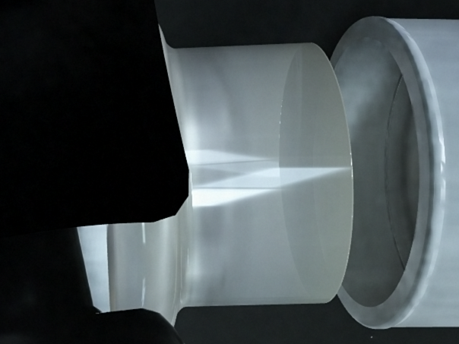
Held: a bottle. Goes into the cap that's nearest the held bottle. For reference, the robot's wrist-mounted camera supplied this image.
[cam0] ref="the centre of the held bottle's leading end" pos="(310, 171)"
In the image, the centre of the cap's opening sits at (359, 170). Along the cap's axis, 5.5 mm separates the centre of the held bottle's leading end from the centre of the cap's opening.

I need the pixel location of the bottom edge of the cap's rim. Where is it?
(361, 305)
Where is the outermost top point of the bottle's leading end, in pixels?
(303, 44)
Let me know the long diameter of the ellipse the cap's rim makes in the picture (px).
269 px
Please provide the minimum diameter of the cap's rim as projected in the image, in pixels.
102 px
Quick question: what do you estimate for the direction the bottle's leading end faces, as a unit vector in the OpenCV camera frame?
[1.00, -0.04, -0.05]
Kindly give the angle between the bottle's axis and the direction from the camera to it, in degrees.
75°
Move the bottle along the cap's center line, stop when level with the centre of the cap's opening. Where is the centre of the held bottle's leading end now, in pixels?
(351, 171)
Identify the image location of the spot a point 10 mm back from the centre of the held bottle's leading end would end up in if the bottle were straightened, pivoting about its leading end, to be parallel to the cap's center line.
(236, 171)
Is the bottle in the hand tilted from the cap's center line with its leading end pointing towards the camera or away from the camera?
towards
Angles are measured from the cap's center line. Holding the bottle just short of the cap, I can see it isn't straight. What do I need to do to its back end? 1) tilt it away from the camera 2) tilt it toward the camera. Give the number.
2
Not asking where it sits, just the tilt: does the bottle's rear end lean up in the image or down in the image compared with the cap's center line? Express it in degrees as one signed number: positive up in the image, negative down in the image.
-2
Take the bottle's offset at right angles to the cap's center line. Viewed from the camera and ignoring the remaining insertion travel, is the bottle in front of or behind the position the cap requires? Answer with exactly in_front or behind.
behind
